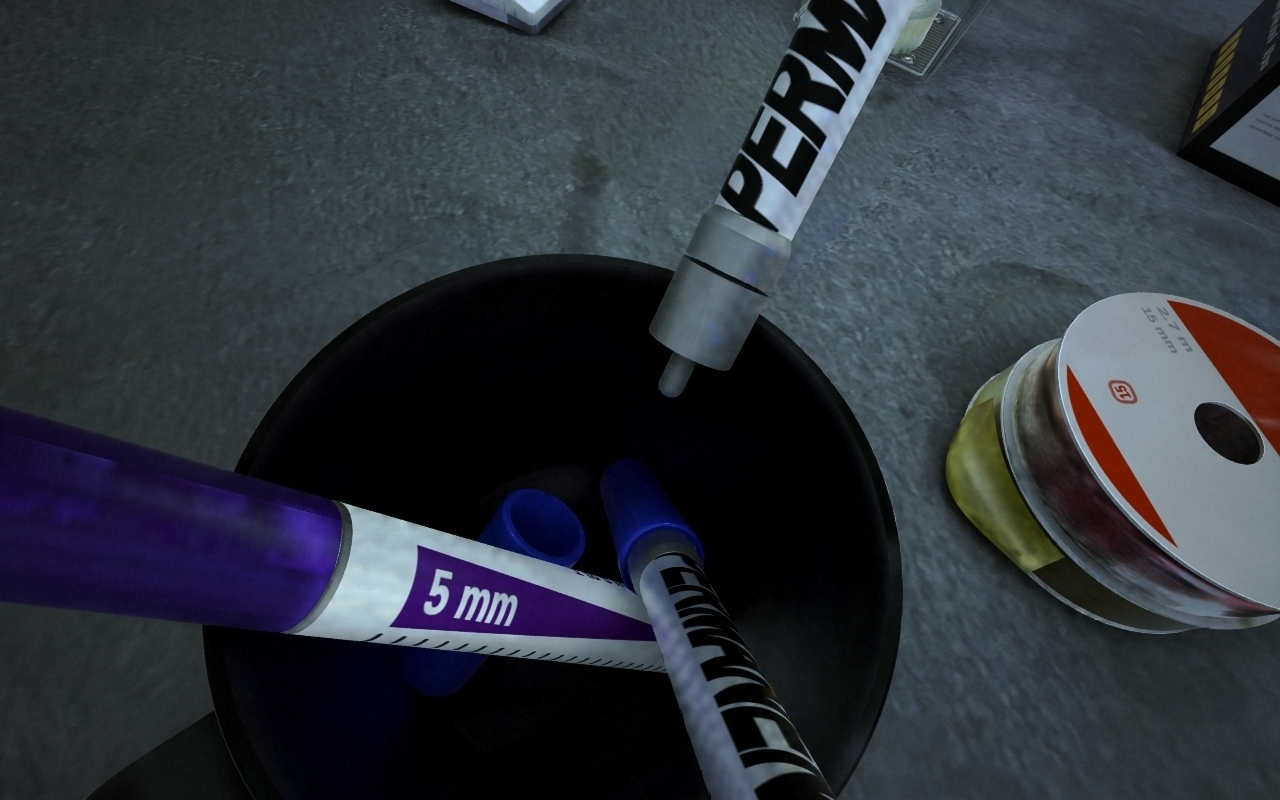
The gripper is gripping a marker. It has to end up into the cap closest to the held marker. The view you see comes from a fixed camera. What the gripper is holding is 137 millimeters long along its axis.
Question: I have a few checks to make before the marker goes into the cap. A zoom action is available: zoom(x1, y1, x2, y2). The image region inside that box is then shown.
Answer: zoom(300, 90, 910, 700)
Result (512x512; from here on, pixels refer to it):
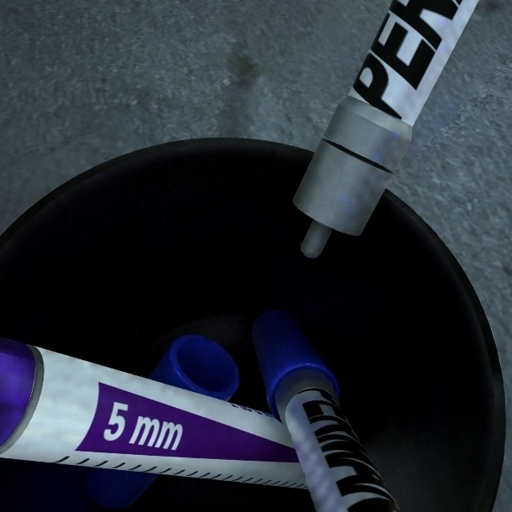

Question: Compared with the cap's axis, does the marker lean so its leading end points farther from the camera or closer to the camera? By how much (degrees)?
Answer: closer, 5°

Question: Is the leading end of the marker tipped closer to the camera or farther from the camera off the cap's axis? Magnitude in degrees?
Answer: closer, 5°

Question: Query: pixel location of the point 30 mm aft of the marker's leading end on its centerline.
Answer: (390,90)

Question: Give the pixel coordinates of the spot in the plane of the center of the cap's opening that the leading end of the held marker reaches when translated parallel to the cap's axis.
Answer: (203,382)

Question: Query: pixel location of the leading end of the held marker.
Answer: (307,256)

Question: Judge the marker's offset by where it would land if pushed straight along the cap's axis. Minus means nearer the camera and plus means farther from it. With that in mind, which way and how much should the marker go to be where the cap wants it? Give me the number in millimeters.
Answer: +5 mm

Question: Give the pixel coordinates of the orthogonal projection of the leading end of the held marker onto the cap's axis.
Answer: (305,242)

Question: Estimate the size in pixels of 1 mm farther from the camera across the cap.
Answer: 3.0

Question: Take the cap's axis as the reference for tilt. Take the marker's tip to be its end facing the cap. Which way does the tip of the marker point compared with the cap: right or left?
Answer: Right

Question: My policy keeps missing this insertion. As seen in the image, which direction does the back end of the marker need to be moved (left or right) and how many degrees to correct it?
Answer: Right, 12 degrees

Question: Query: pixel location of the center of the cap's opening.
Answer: (206,364)

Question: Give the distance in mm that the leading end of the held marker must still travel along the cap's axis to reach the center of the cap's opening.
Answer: 36 mm

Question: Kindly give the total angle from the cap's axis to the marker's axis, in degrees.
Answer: 13°
